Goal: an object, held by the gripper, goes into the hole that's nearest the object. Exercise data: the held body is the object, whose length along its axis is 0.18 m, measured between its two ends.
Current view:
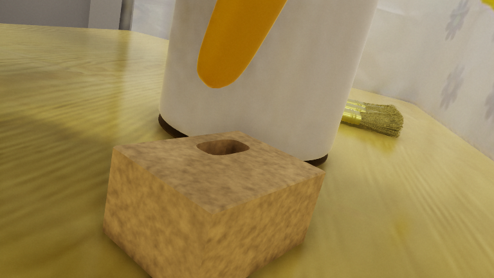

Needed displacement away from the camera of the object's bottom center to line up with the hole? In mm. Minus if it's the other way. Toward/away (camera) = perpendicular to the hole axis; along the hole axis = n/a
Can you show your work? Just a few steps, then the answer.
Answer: Bottom at (212, 84), hole at (224, 146)
Gap along the axis ≈ 23.2 mm
Pushed straight in, it lands at (198, 152)
Its miss has a component of 11.2 px closer to the camera
Scale that way ≈ 0.99 px/mm
Offset = 11.2 / 0.99 = 11.3 mm
Final answer: +11.3

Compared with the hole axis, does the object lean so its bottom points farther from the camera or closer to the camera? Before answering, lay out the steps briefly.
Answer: If it were straight, the object would be seen about 80° from end-on
It's seen about 69° from end-on
Its top leans 80 - 69 = 11° closer to the camera, so its bottom points farther from the camera
Final answer: Farther

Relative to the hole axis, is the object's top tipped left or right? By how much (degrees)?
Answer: Right, 14°

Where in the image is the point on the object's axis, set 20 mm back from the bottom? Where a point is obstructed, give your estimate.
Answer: (240, 26)

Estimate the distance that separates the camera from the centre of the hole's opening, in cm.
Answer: 13.4 cm

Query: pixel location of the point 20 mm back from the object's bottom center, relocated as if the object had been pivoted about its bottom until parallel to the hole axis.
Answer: (225, 19)

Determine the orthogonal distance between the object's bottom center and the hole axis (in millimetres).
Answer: 14.0 mm

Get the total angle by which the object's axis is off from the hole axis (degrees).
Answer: 17°
